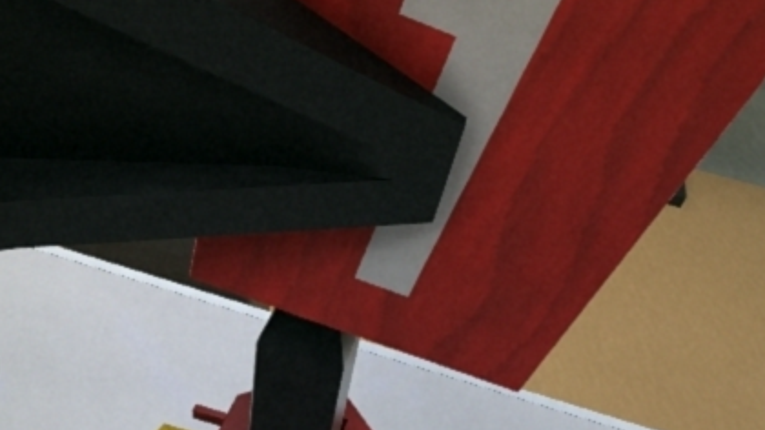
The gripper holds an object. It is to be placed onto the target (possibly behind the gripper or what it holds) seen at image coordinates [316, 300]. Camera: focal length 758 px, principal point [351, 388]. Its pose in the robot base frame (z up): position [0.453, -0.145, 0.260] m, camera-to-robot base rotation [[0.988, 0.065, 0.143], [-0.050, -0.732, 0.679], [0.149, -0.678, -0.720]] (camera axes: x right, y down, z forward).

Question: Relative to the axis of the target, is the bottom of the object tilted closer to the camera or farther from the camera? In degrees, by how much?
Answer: Farther, 4°
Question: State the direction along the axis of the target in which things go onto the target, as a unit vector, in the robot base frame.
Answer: [0.00, 0.00, -1.00]
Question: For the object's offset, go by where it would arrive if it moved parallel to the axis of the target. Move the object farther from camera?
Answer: Yes
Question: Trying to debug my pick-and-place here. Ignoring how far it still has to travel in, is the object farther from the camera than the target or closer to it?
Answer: Closer
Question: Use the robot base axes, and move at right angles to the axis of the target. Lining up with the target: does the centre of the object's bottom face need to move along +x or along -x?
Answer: -x
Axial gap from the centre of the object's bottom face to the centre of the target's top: 6 mm
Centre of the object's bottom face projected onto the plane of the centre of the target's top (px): [362, 321]
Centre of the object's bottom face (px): [370, 283]
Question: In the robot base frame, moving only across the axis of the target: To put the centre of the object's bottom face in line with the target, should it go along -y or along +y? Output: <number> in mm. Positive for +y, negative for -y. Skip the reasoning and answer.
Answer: 3
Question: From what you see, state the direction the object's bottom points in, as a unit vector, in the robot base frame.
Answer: [-0.14, 0.10, -0.98]
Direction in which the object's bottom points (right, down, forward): [-0.29, 0.59, 0.76]
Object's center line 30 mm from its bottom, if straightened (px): [424, 34]
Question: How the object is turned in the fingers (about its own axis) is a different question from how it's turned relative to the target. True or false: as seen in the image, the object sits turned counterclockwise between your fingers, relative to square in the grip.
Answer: True
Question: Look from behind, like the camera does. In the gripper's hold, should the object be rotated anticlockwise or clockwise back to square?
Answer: It should be rotated clockwise by 2 degrees.
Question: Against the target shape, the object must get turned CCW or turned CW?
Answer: CW
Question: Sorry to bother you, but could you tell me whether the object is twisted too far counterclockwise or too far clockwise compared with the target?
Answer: Counterclockwise
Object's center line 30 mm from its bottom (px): [472, 58]
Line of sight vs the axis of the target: 50°
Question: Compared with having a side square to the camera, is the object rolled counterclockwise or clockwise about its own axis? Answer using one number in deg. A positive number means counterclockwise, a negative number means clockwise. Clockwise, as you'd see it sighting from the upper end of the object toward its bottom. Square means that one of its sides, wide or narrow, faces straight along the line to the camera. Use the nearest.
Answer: 7
